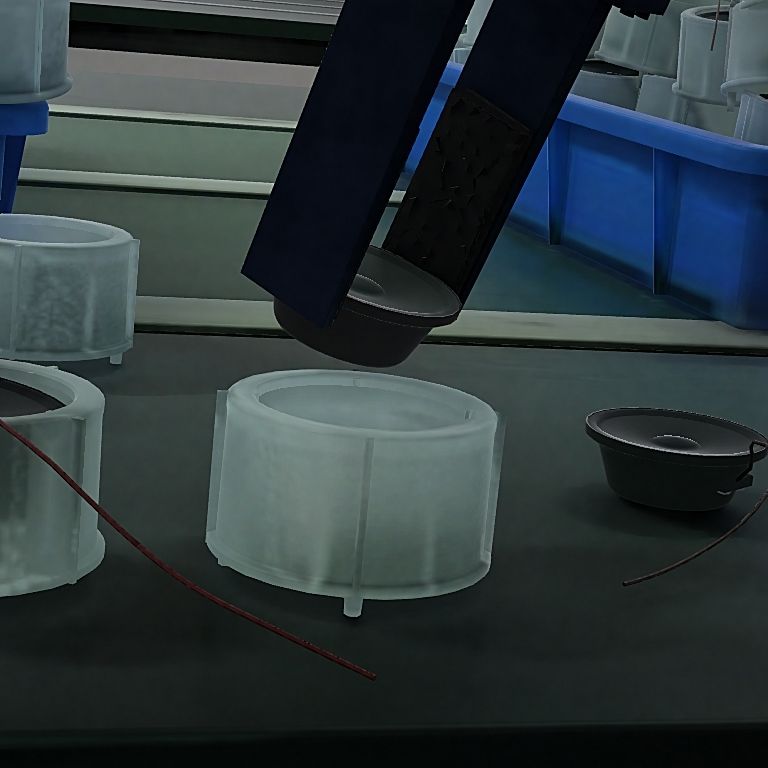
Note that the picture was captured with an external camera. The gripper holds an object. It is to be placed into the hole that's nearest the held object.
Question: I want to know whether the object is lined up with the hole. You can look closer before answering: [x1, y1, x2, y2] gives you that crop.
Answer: [160, 140, 550, 530]
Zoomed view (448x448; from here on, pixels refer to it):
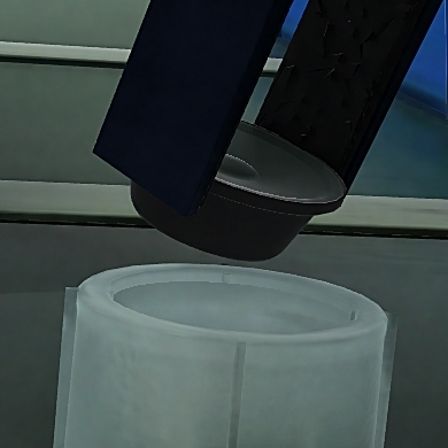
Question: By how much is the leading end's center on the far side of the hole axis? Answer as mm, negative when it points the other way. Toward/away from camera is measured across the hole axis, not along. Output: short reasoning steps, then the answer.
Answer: Leading end at [203, 231], hole at [233, 299]
Gap along the axis ≈ 6.0 mm
Pushed straight in, it lands at [201, 258]
Its miss has a component of 38.0 px further from the camera
Scale that way ≈ 1.08 px/mm
Offset = 38.0 / 1.08 = 35.2 mm
Answer: 35.2
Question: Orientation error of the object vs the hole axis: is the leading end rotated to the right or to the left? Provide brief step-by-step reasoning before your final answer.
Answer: Leading end at [203, 231]
10 mm back along its center line: [219, 189]
If it were straight, that would be at [207, 186]
The difference has a component of 11.7 px to the right
At about 4.65 px/mm, that's 11.7 / 4.65 = 2.5 mm
Its top leans asin(2.5 / 10) = 14° that way, so its leading end points to the left
Answer: Left
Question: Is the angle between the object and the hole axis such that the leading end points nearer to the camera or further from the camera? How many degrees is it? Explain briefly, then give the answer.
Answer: Leading end at [203, 231]
10 mm back along its center line: [219, 189]
If it were straight, that would be at [207, 186]
The difference has a component of 1.0 px nearer to the camera
At about 0.87 px/mm, that's 1.0 / 0.87 = 1.1 mm
Its top leans asin(1.1 / 10) = 6° that way, so its leading end points further from the camera
Answer: Further, 6°
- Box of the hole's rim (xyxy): [110, 270, 354, 332]
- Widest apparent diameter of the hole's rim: 245 px
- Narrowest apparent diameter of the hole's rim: 58 px
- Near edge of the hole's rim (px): [231, 330]
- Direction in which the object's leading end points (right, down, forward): [-0.34, 0.88, 0.32]
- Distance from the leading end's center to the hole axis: 36.0 mm
